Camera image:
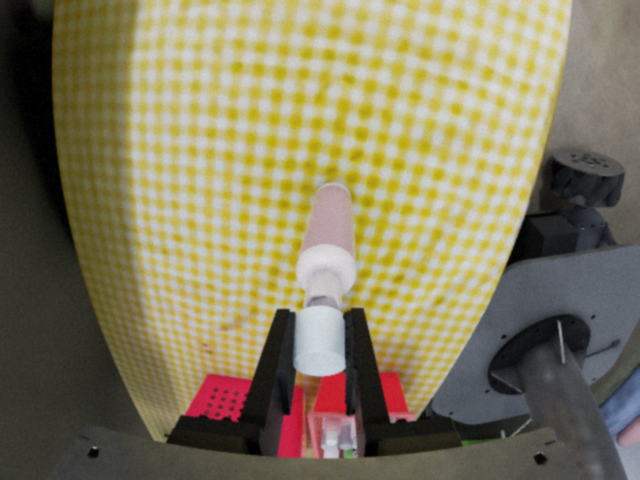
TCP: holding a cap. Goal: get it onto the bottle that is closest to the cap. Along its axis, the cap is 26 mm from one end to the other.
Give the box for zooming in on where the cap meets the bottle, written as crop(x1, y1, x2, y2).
crop(250, 260, 370, 380)
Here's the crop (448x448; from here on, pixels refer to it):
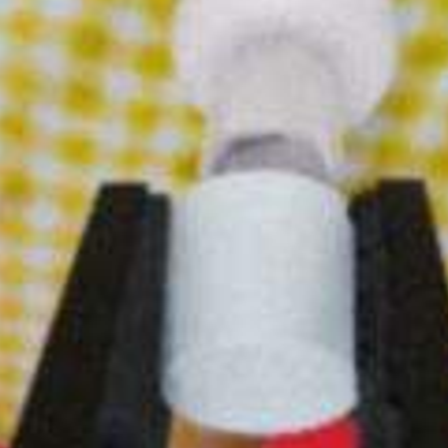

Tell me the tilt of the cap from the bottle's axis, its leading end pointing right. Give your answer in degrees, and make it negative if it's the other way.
-5

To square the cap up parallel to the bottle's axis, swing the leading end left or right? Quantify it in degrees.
right, 5°

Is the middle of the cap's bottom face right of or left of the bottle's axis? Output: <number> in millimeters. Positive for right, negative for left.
-0.3

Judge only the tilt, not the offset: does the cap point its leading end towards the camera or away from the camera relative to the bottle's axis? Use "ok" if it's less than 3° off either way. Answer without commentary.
towards

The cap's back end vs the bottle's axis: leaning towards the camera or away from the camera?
away
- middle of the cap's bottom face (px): (262, 225)
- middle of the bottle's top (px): (270, 177)
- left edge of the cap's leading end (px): (168, 220)
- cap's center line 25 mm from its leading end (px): (260, 386)
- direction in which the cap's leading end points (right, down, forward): [0.01, -0.65, 0.76]
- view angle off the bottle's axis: 42°
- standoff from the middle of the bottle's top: 10.2 mm
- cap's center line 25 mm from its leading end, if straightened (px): (246, 366)
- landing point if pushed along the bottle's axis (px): (268, 176)
